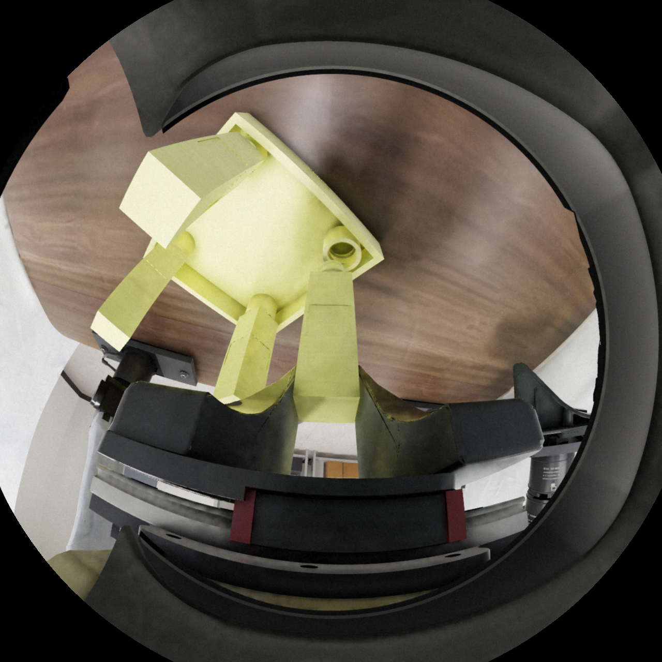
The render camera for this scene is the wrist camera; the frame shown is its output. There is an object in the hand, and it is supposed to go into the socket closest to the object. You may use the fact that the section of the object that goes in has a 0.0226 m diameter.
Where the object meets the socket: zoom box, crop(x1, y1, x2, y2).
crop(260, 220, 410, 370)
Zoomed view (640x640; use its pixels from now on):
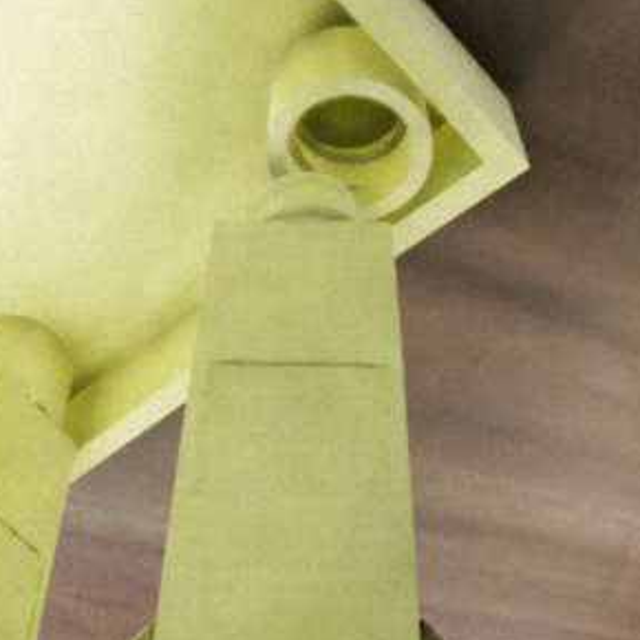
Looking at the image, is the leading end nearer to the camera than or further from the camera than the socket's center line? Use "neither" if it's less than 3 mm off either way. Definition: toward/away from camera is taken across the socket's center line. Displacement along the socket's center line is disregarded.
Further
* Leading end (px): (306, 213)
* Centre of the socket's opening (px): (349, 152)
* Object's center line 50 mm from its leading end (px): (300, 383)
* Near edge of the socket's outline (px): (349, 94)
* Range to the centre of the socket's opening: 20.9 cm
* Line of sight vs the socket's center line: 29°
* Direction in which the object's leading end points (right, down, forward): [0.02, -0.72, 0.69]
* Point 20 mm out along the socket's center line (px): (351, 207)
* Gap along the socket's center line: 4.1 mm
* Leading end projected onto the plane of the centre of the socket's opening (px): (306, 202)
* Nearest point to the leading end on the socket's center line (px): (350, 163)
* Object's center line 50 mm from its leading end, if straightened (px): (302, 382)
